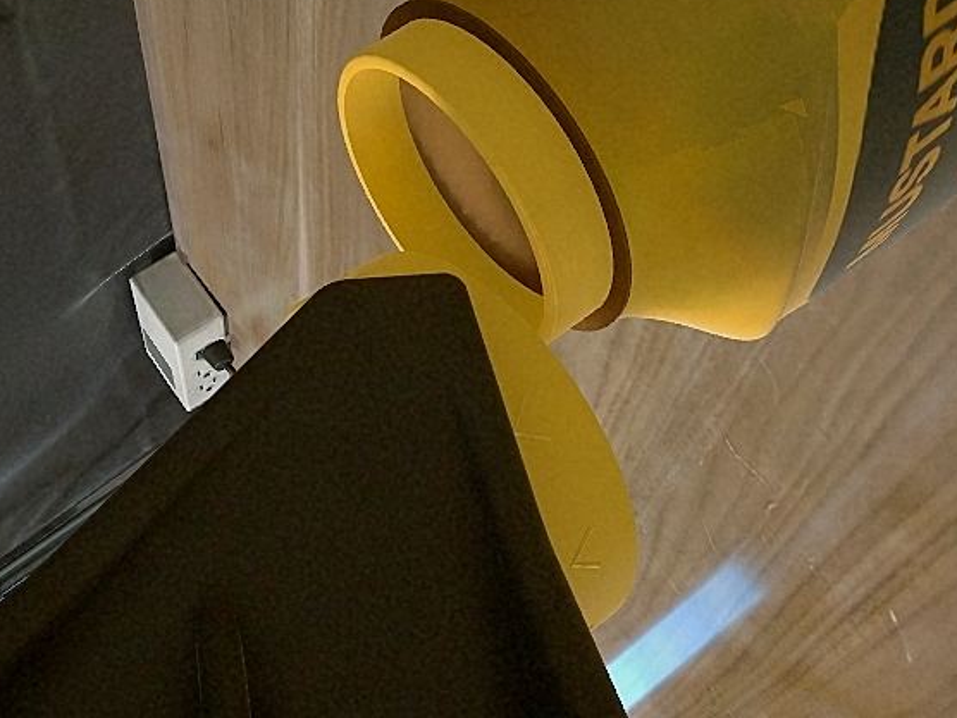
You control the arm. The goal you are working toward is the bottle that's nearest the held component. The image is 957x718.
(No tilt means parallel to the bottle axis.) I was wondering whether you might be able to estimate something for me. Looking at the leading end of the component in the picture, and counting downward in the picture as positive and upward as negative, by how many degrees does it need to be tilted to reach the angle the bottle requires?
-2°
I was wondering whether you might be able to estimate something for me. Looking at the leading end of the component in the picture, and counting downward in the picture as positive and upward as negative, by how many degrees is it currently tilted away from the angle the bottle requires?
+2°
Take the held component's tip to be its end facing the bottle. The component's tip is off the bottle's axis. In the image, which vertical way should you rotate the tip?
Up
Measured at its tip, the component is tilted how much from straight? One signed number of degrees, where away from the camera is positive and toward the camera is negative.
+9°
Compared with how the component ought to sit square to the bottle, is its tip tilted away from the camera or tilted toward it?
Away from the camera
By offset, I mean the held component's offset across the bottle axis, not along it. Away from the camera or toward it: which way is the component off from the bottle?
toward
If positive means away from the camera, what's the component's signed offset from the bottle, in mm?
-4.3 mm
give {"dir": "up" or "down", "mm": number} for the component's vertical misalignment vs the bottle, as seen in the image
{"dir": "down", "mm": 21.3}
